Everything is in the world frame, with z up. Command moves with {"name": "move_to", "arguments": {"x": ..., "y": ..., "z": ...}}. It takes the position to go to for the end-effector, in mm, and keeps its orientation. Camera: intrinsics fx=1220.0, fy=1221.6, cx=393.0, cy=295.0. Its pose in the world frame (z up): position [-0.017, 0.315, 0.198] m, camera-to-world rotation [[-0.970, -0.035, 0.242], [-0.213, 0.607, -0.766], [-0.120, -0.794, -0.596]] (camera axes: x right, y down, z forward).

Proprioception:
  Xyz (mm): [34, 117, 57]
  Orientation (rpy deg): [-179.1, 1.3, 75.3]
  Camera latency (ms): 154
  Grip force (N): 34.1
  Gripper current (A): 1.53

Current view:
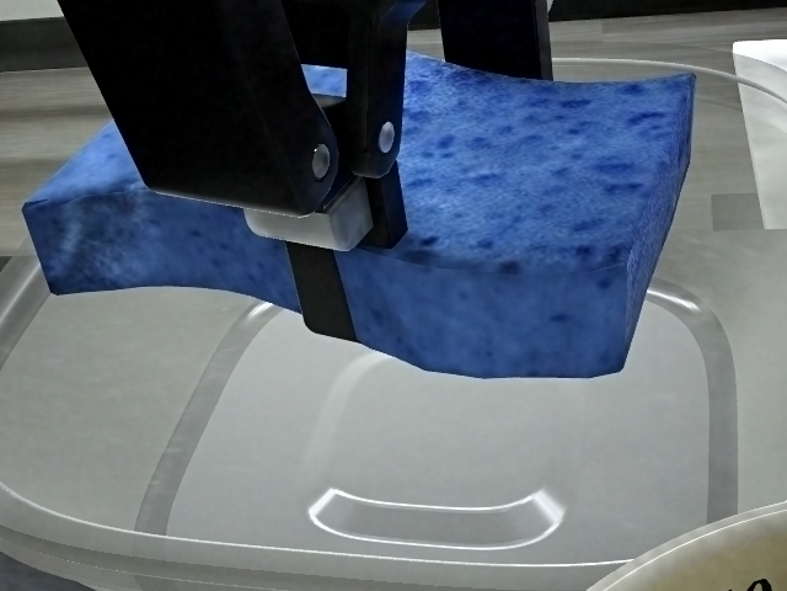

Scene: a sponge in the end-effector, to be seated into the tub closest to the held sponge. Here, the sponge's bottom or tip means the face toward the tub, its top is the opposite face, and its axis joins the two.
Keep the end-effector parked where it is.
{"name": "move_to", "arguments": {"x": 34, "y": 117, "z": 57}}
